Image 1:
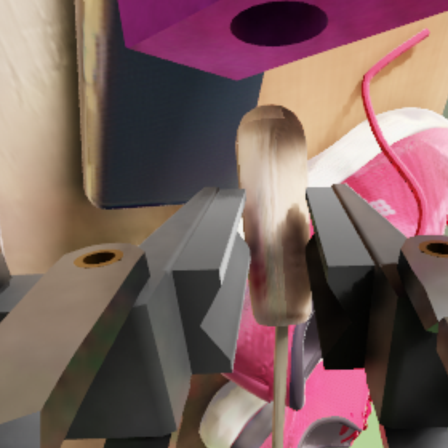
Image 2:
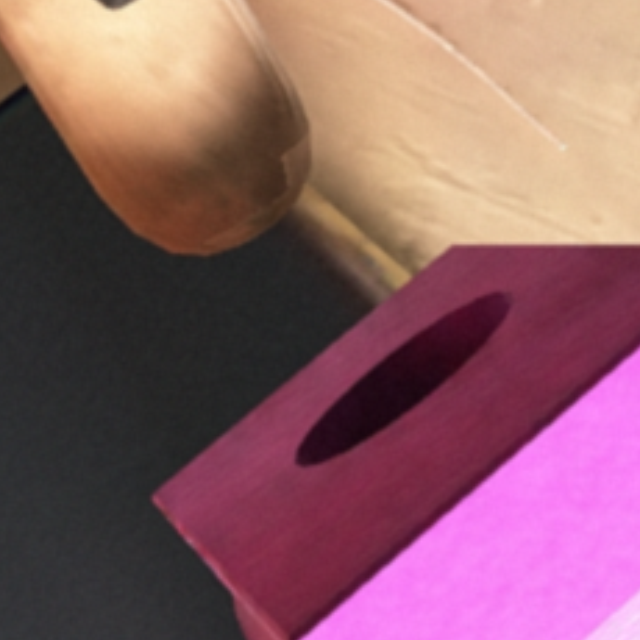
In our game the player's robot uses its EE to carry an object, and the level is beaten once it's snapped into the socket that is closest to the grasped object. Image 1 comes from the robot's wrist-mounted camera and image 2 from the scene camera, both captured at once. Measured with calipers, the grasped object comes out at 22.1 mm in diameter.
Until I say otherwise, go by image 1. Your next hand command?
Swing the object's back end 7 degrees farther from the camera, pivoting on its leading end. Move the object 4.7 mm right and 5.3 mm closer to the camera. Then push it straight in.
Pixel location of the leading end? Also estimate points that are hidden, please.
(268, 109)
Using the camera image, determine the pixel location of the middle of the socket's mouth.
(279, 26)
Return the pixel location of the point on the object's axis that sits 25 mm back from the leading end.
(274, 191)
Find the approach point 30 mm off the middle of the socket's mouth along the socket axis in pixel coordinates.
(286, 139)
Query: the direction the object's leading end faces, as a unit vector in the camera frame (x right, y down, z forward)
[-0.06, -0.99, -0.13]
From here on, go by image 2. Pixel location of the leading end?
(255, 230)
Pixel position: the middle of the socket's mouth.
(402, 377)
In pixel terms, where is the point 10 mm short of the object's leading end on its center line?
(201, 145)
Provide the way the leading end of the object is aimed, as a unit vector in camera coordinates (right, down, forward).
[0.49, 0.81, 0.33]
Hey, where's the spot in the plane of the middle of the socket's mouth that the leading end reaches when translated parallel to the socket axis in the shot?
(376, 381)
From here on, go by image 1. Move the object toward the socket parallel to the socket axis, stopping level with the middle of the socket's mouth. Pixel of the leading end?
(263, 35)
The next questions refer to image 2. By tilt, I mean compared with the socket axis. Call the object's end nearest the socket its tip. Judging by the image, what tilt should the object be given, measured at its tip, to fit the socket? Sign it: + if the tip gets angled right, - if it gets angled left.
6°
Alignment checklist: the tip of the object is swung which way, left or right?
left
